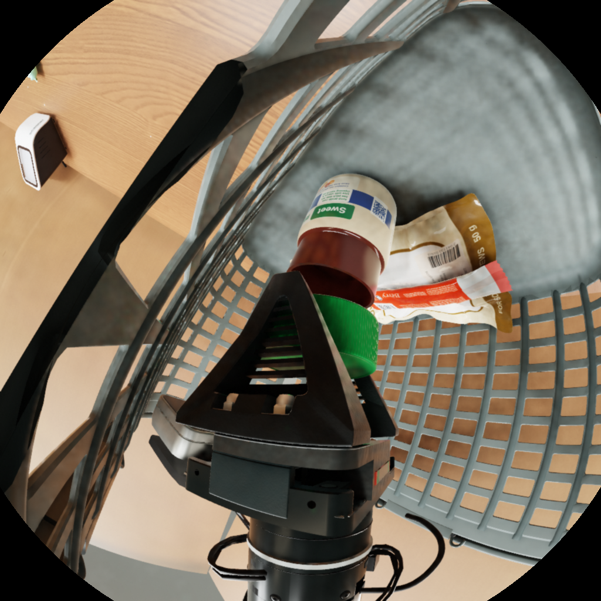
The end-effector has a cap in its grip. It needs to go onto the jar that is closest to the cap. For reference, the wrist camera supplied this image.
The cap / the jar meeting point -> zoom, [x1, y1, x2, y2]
[210, 200, 410, 400]
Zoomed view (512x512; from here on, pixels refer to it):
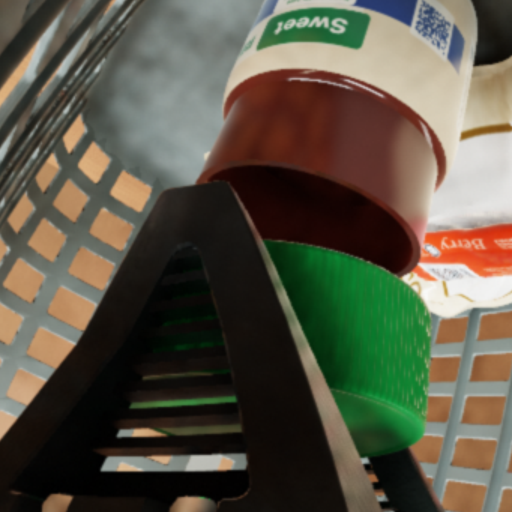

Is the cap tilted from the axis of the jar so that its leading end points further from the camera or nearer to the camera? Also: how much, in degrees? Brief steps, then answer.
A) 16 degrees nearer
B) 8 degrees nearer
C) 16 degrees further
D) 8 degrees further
Leading end at (276, 318)
10 mm back along its center line: (271, 361)
If it were straight, that would be at (261, 360)
The difference has a component of 1.4 px nearer to the camera
At about 1.0 px/mm, that's 1.4 / 1.0 = 1.4 mm
Its rear end leans asin(1.4 / 10) = 8° that way, so its leading end points further from the camera
Answer: D

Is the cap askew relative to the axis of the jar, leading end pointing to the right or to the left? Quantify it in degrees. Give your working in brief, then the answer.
Leading end at (276, 318)
10 mm back along its center line: (271, 361)
If it were straight, that would be at (261, 360)
The difference has a component of 9.5 px to the right
At about 4.66 px/mm, that's 9.5 / 4.66 = 2.0 mm
Its rear end leans asin(2.0 / 10) = 12° that way, so its leading end points to the left
Answer: left, 12 degrees

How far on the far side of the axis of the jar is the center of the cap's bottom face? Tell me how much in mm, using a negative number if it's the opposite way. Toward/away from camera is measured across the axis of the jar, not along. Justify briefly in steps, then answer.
Leading end at (276, 318), jar at (304, 230)
Gap along the axis ≈ 26.1 mm
Pushed straight on, it lands at (312, 218)
Its miss has a component of 14.4 px nearer to the camera
Scale that way ≈ 1.79 px/mm
Offset = 14.4 / 1.79 = 8.0 mm
Answer: -8.0
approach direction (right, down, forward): [0.35, -0.87, 0.35]
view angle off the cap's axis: 66 degrees
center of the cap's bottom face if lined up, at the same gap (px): (270, 326)
